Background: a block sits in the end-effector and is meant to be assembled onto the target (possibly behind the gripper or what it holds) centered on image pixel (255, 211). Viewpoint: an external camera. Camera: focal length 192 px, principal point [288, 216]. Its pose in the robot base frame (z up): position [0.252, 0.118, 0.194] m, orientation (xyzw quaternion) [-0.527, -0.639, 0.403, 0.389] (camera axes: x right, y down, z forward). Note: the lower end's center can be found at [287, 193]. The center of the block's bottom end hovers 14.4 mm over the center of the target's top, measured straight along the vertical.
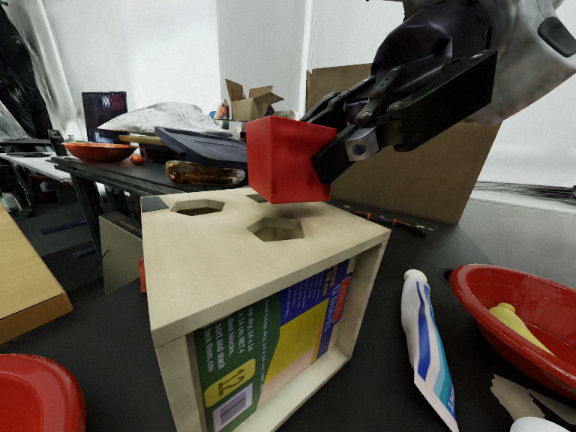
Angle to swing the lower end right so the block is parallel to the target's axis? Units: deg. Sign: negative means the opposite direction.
+3

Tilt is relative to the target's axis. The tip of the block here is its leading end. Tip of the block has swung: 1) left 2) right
1

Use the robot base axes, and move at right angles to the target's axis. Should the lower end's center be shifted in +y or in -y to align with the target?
-y

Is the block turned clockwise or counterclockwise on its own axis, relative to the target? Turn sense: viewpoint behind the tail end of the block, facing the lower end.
clockwise

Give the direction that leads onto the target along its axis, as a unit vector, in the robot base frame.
[0.00, 0.00, -1.00]

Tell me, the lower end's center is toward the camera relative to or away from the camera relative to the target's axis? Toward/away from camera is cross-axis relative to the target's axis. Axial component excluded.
away

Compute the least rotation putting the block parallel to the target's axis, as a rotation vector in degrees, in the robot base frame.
[2, 1, 0]

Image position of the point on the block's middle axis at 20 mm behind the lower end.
[290, 167]

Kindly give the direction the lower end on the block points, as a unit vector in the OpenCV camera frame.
[-0.12, 0.93, 0.36]

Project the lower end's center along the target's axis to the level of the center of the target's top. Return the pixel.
[285, 211]

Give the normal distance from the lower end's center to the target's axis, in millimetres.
23.6
